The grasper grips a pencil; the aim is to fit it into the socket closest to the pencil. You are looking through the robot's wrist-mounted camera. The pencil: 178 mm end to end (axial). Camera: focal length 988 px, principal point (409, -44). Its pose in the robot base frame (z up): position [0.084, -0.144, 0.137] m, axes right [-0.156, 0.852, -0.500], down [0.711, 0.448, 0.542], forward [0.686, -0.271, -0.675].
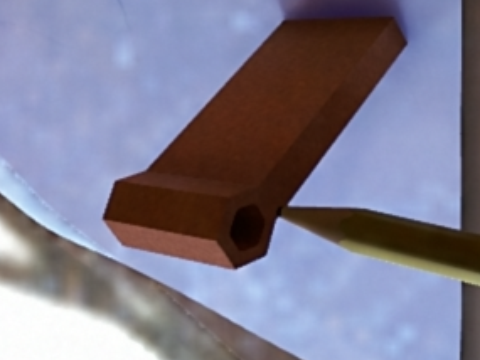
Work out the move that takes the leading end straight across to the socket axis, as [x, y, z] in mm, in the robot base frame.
[0.7, 0.5, 3.9]

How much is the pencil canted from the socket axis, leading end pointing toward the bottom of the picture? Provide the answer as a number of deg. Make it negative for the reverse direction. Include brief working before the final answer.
Leading end at (277, 211)
30 mm back along its center line: (422, 245)
If it were straight, that would be at (409, 231)
The difference has a component of 11.7 px toward the bottom of the picture
At about 6.42 px/mm, that's 11.7 / 6.42 = 1.8 mm
Its rear end leans asin(1.8 / 30) = 3° that way, so its leading end points toward the top of the picture
So: -3

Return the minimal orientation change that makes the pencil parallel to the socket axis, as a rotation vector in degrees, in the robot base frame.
[2, 2, 9]

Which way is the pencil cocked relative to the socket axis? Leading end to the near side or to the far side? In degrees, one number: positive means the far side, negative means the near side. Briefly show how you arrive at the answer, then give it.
Leading end at (277, 211)
30 mm back along its center line: (422, 245)
If it were straight, that would be at (409, 231)
The difference has a component of 17.8 px to the far side
At about 3.75 px/mm, that's 17.8 / 3.75 = 4.7 mm
Its rear end leans asin(4.7 / 30) = 9° that way, so its leading end points to the near side
So: -9

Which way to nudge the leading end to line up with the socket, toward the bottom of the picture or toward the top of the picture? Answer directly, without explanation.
down

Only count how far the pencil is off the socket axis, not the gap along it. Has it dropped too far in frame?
No

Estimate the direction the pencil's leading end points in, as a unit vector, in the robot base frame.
[0.44, -0.89, 0.05]

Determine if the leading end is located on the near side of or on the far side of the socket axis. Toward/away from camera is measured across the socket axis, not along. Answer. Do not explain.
far side

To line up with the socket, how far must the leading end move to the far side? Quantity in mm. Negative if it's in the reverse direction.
-1.8

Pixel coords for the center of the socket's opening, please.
(247, 227)

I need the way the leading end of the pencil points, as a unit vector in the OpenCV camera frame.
[-0.86, -0.06, 0.51]

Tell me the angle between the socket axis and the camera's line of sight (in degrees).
43

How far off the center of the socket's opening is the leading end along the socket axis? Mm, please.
5.0 mm

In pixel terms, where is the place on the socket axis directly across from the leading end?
(266, 230)

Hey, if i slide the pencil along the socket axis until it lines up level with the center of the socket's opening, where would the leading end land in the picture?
(258, 208)

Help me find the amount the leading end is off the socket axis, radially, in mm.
4.0
